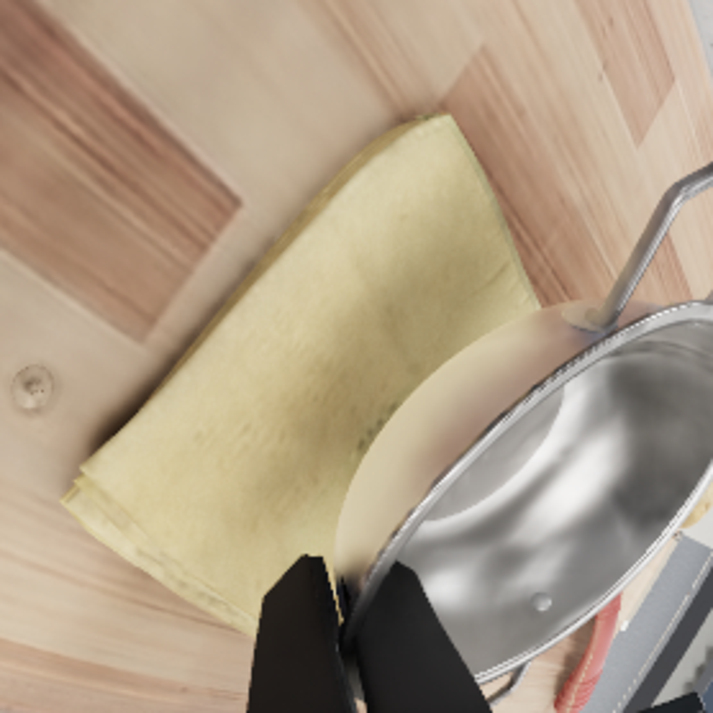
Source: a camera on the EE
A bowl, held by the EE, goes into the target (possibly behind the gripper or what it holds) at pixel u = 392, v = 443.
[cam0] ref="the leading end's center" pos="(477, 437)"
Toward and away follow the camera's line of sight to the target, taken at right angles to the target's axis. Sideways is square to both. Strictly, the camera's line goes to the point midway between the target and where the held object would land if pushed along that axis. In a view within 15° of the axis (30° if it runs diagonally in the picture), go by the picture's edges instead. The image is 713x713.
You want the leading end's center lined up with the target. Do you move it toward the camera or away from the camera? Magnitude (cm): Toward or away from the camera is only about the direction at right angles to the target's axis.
0.03 cm toward
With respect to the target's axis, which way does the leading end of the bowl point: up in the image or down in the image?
Up
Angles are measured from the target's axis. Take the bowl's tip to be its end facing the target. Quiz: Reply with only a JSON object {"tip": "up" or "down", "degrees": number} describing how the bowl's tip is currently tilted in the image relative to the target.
{"tip": "up", "degrees": 15}
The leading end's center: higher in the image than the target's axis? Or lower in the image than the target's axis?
Higher
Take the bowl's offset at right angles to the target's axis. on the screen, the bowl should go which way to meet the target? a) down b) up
a
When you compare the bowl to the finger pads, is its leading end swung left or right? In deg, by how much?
21° left
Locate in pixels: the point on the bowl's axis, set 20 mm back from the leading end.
(540, 501)
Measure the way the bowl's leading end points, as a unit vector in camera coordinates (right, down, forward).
[-0.53, -0.47, 0.71]
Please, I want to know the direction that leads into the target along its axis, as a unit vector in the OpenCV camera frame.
[-0.68, -0.26, 0.68]
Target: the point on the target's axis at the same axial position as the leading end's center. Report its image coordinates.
(451, 480)
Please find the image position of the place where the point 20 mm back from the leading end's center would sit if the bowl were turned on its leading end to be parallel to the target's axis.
(556, 479)
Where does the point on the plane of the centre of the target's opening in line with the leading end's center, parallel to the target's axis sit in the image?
(417, 403)
